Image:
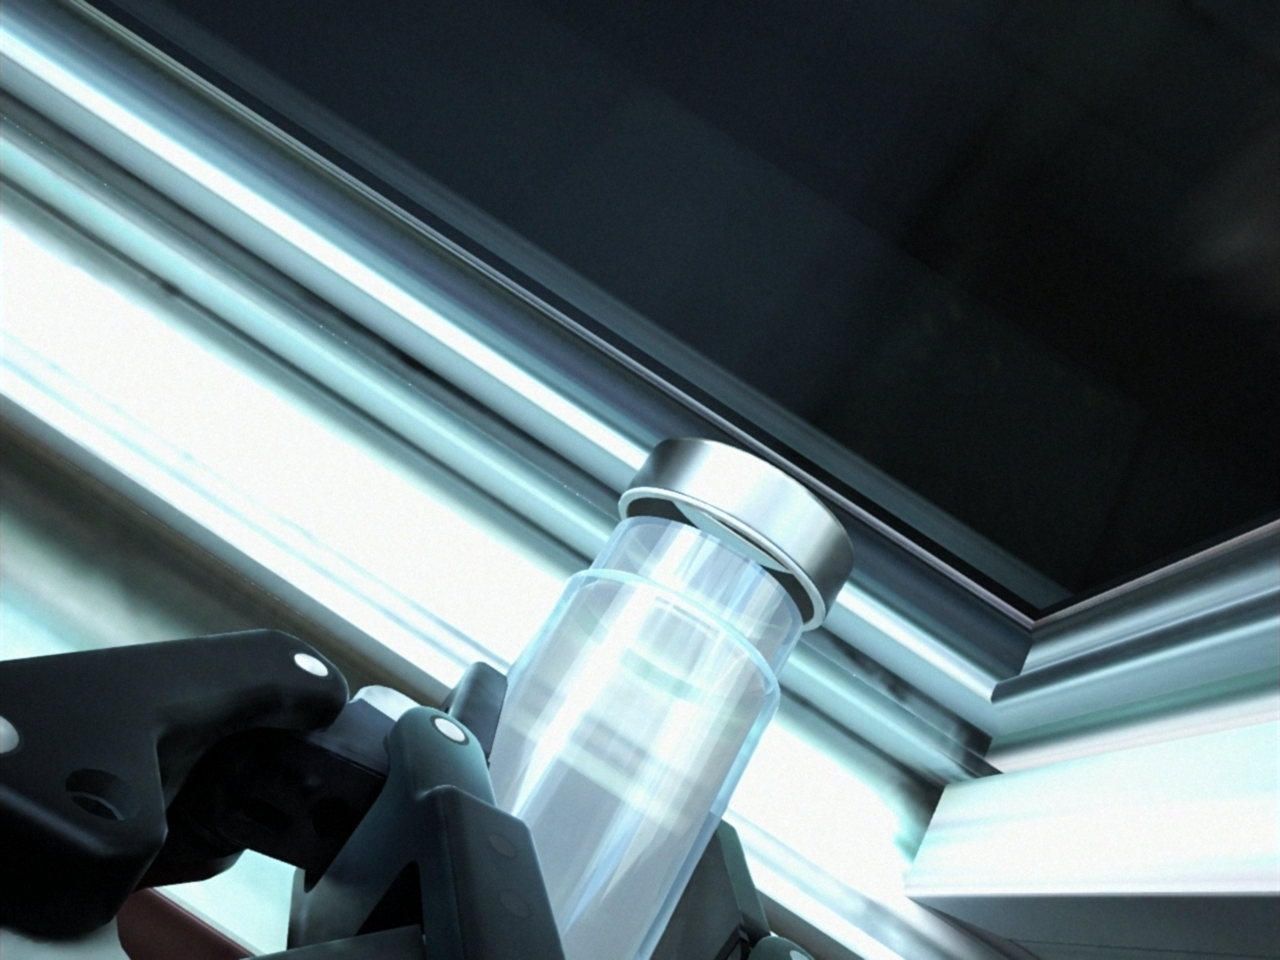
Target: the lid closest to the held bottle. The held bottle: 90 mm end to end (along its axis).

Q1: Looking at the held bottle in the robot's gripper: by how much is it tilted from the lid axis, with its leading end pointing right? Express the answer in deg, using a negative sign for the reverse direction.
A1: -1
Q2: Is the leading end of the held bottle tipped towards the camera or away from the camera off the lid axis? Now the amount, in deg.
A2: 5° away
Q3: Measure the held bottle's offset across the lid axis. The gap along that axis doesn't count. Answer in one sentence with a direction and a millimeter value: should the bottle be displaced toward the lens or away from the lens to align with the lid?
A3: It should be displaced 5.1 mm away from the lens.
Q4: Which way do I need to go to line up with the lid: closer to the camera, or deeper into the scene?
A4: Deeper into the scene.
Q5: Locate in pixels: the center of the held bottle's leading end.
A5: (705, 583)
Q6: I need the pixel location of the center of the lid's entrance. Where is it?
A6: (717, 563)
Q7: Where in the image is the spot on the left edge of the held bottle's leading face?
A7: (614, 529)
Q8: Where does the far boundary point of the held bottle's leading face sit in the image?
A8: (686, 616)
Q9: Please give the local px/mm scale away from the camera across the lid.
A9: 1.8
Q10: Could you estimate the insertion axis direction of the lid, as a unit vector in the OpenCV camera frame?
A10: [0.52, -0.78, 0.36]
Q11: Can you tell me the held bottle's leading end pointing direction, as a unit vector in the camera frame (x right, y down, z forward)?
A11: [0.48, -0.76, 0.44]
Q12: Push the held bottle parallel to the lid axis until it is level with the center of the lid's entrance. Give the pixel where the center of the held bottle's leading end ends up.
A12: (722, 555)
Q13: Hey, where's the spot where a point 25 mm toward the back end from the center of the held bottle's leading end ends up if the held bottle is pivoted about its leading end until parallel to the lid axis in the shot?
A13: (634, 700)
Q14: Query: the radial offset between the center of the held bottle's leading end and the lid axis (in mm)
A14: 5.1
